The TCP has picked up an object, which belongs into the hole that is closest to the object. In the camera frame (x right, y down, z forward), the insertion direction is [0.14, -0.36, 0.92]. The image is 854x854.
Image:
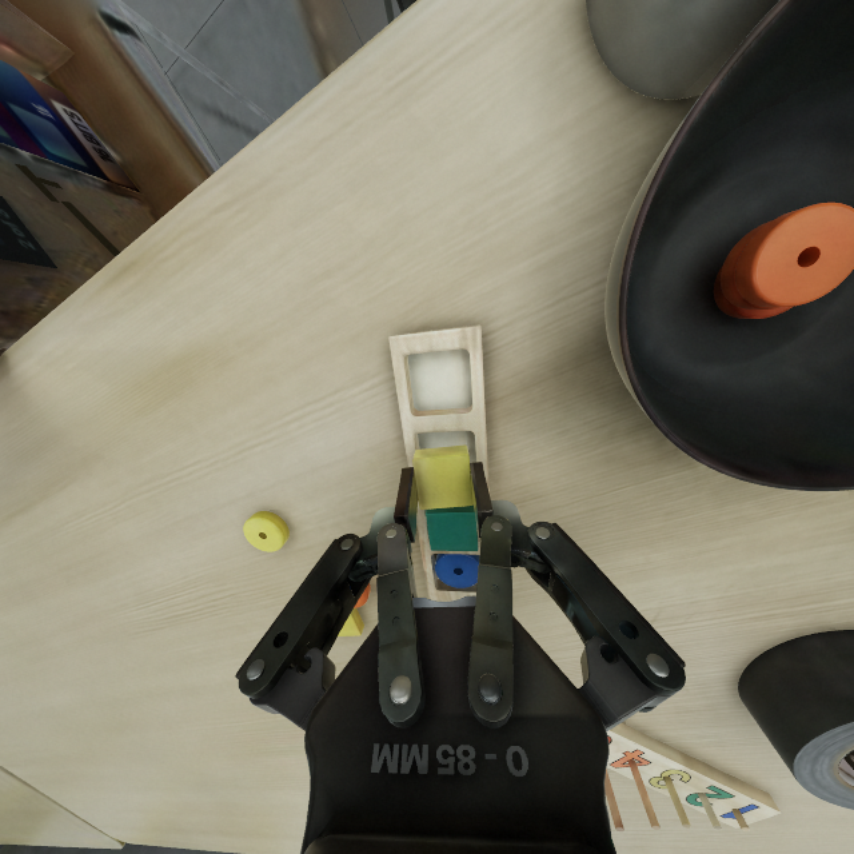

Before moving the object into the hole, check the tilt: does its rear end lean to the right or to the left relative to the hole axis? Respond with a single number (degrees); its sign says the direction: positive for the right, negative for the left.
4
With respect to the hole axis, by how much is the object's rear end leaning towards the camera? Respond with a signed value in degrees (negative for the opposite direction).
6
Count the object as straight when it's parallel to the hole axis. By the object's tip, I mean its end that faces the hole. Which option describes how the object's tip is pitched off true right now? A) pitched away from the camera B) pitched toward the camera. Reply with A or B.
A
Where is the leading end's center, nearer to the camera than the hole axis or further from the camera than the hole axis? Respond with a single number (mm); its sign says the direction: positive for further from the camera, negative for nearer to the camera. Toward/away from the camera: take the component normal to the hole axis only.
0.5
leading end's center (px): (443, 471)
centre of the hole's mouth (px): (446, 458)
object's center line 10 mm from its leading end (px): (443, 478)
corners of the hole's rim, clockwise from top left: (413, 433), (474, 430), (478, 483), (420, 484)
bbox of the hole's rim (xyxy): [413, 430, 478, 484]
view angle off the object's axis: 25°
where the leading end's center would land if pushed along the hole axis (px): (445, 459)
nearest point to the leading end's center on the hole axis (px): (444, 470)
